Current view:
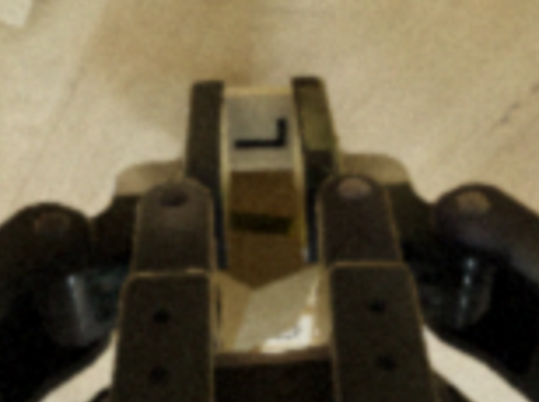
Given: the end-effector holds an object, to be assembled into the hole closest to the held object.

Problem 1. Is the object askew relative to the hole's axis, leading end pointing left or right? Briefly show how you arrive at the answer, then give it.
Leading end at (262, 166)
10 mm back along its center line: (261, 127)
If it were straight, that would be at (272, 134)
The difference has a component of 12.6 px left
At about 4.58 px/mm, that's 12.6 / 4.58 = 2.8 mm
Its back end leans asin(2.8 / 10) = 16° that way, so its leading end points right
So: Right
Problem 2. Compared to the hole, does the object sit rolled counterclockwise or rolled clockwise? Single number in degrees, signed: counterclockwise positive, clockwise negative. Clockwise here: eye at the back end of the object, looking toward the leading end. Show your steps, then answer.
Across its leading end, its midline runs from (220, 167) to (304, 164)
Matched to the hole, that would run from (220, 168) to (304, 164)
So it's rolled about 2° clockwise
So: -2
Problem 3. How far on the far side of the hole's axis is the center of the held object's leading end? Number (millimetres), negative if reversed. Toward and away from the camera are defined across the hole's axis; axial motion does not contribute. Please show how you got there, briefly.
Leading end at (262, 166), hole at (252, 222)
Gap along the axis ≈ 12.9 mm
Pushed straight in, it lands at (251, 203)
Its miss has a component of 18.1 px to the far side
Scale that way ≈ 3.17 px/mm
Offset = 18.1 / 3.17 = 5.7 mm
So: +5.7
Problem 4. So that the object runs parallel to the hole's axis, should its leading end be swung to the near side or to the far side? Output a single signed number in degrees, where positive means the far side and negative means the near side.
+12
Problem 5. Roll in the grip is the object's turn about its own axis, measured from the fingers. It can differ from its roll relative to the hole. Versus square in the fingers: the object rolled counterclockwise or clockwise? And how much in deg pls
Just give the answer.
1 degree clockwise
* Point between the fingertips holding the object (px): (260, 115)
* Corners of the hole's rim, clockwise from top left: (208, 208), (294, 218), (295, 237), (208, 227)
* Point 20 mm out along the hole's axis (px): (270, 163)
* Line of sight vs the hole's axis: 41 degrees
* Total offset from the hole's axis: 5.9 mm
